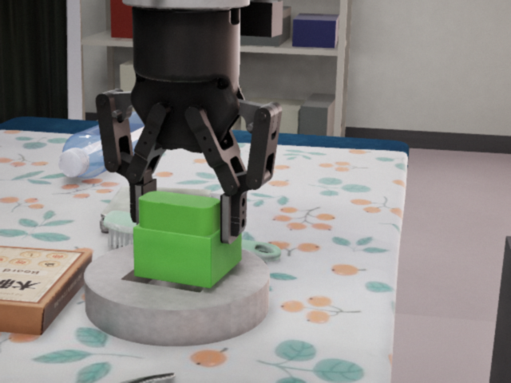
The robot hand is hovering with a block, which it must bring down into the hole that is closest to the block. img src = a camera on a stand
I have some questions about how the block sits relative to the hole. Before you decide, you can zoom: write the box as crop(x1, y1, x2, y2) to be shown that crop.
crop(60, 113, 330, 383)
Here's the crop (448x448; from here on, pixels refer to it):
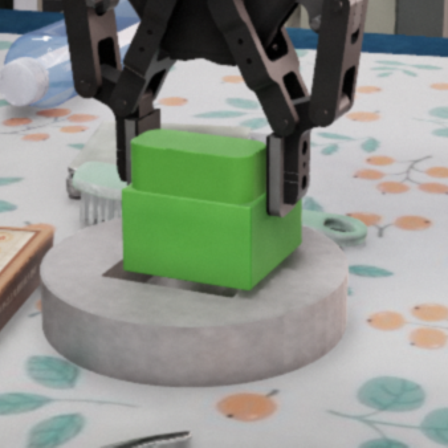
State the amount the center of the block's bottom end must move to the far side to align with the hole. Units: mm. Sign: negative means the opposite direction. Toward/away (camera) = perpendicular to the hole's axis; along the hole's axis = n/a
3.7
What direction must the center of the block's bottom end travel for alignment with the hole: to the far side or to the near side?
Far side
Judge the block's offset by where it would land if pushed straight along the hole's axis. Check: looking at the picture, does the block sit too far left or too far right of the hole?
Too far right
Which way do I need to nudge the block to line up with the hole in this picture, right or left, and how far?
Left, 8.8 mm
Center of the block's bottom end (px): (214, 257)
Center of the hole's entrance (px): (195, 261)
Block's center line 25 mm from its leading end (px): (214, 205)
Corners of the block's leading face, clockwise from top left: (122, 270), (183, 226), (302, 244), (250, 291)
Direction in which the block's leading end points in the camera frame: [-0.02, 0.96, 0.27]
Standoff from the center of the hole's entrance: 3.4 mm
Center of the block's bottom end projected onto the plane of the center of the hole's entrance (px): (214, 263)
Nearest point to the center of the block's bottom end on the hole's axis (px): (195, 254)
